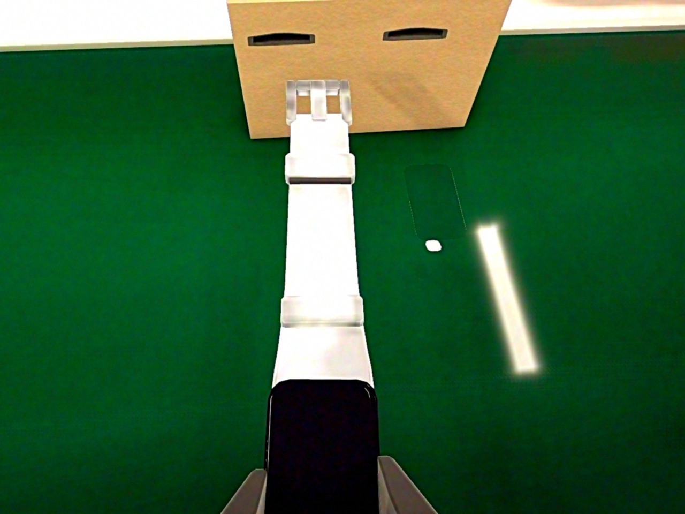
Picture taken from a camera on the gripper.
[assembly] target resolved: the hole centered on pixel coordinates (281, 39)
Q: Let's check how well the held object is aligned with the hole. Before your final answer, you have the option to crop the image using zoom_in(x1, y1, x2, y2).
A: zoom_in(130, 0, 510, 380)
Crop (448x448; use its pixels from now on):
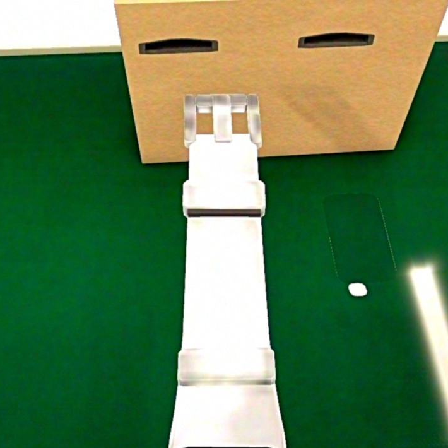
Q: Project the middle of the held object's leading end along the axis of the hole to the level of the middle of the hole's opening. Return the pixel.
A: [210, 2]
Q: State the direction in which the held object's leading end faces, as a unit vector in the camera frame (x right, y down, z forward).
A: [-0.02, -0.89, 0.46]
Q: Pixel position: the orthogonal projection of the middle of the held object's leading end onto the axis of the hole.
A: [186, 136]
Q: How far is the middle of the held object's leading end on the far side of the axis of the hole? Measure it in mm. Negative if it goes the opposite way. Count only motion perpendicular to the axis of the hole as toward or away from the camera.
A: -14.9
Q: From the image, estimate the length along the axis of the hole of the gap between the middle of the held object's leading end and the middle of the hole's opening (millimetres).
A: 39.7 mm
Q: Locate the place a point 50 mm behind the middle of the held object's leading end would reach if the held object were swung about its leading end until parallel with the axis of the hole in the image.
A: [240, 246]
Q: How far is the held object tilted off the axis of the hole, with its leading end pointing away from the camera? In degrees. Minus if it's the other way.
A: 1
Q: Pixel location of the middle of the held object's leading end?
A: [221, 95]
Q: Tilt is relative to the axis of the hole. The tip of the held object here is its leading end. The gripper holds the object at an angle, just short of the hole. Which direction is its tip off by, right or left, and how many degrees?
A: Right, 6 degrees
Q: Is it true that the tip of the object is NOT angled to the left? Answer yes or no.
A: yes
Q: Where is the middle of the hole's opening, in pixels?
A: [178, 46]
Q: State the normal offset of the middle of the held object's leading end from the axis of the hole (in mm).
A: 18.8 mm
